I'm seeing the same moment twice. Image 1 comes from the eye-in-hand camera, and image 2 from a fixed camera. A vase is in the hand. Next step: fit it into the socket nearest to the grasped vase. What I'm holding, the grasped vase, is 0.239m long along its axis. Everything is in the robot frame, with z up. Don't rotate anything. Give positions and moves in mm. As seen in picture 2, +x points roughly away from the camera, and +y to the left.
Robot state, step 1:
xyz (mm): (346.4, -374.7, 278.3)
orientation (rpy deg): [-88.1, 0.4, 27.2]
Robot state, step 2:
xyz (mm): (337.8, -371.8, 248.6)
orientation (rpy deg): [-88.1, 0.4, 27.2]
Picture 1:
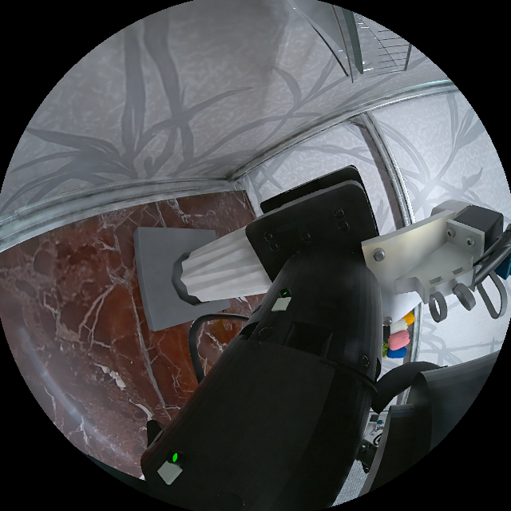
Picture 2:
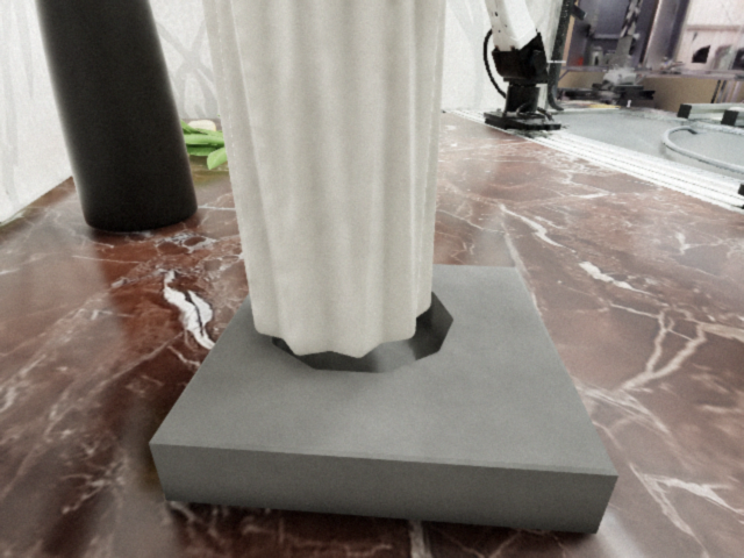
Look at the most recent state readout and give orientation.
[-88.1, 0.4, 27.2]

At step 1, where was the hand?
(346.4, -374.7, 278.3)

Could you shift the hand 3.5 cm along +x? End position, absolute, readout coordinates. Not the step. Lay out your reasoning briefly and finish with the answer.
Now at (337.8, -371.8, 248.6)
Move by (35.0, 0.0, 0.0)
x: 337.8 + 35.0 = 372.8
y: -371.8 + 0.0 = -371.8
z: 248.6 + 0.0 = 248.6
So: (372.8, -371.8, 248.6)
